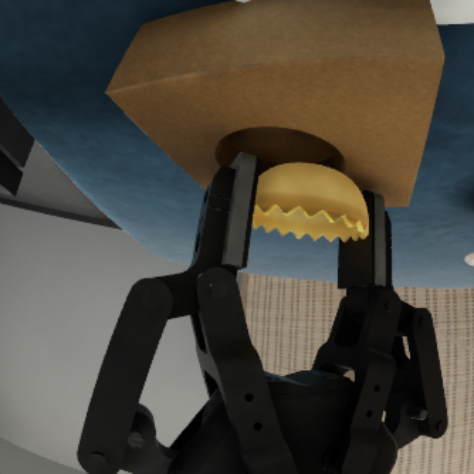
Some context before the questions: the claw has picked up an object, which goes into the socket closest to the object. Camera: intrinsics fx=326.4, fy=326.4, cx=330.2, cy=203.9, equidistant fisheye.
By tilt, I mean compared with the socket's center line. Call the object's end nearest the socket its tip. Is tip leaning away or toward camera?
toward

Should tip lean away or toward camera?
away

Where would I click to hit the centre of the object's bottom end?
(310, 174)

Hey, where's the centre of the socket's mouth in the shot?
(279, 164)

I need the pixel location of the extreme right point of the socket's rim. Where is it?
(344, 171)

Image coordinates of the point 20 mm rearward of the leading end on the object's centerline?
(303, 226)

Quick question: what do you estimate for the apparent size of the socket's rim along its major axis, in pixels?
132 px

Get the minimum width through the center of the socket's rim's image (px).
62 px

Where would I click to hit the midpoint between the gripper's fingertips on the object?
(305, 194)

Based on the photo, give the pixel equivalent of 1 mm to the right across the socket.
2.7

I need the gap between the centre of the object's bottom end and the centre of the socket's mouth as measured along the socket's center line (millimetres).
2.1 mm

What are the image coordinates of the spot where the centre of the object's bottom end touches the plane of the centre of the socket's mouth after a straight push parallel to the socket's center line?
(310, 169)

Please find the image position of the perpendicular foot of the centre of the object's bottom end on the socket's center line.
(278, 169)
